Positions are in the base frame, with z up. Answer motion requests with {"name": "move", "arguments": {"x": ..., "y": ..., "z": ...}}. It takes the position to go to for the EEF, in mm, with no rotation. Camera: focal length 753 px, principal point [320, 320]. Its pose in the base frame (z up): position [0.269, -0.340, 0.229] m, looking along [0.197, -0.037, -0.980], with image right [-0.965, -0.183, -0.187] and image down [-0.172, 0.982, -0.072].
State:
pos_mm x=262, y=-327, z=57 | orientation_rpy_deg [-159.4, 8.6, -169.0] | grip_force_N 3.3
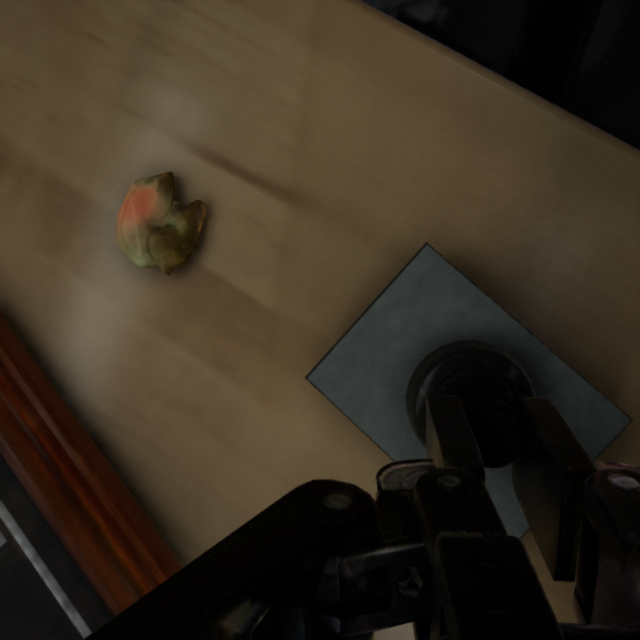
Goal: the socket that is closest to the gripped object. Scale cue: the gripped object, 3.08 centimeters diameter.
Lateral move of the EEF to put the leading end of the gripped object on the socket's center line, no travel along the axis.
{"name": "move", "arguments": {"x": 261, "y": -326, "z": 57}}
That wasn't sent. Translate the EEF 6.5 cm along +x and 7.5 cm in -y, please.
{"name": "move", "arguments": {"x": 327, "y": -402, "z": 57}}
